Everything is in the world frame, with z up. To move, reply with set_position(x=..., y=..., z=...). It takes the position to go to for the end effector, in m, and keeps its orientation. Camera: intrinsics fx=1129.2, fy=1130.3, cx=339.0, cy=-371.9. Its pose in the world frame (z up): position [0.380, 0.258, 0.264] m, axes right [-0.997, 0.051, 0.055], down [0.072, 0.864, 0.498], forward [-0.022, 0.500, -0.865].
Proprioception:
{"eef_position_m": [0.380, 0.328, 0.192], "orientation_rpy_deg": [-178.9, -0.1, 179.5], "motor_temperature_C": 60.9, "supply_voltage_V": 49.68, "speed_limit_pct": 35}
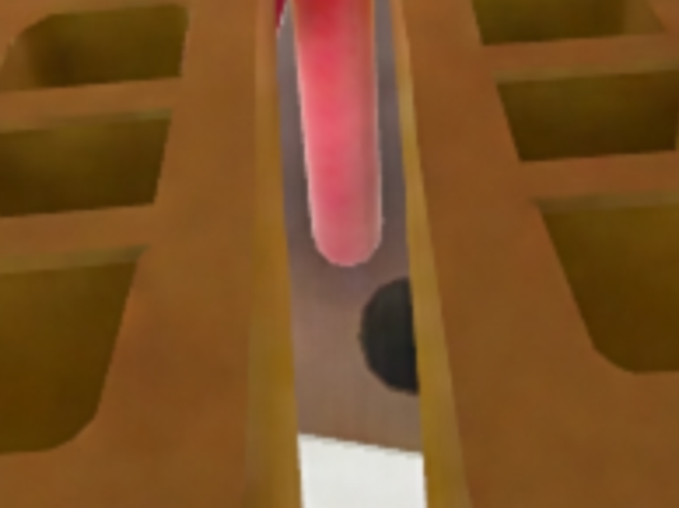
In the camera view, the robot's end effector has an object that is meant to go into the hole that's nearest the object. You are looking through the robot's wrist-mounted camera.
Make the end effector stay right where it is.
set_position(x=0.380, y=0.328, z=0.192)
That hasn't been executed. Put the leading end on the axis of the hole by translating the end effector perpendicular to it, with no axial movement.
set_position(x=0.375, y=0.328, z=0.200)
